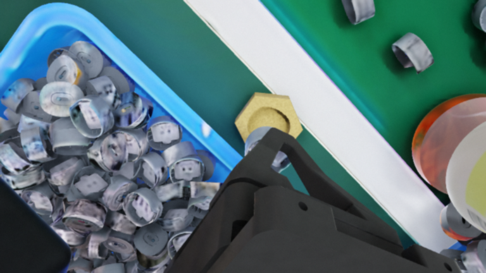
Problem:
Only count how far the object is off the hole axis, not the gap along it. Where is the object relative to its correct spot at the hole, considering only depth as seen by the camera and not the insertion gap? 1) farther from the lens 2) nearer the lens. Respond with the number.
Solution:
2
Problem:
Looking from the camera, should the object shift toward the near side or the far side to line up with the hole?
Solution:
Far side
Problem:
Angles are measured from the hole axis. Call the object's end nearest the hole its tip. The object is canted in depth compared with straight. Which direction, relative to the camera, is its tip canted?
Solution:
Toward the camera
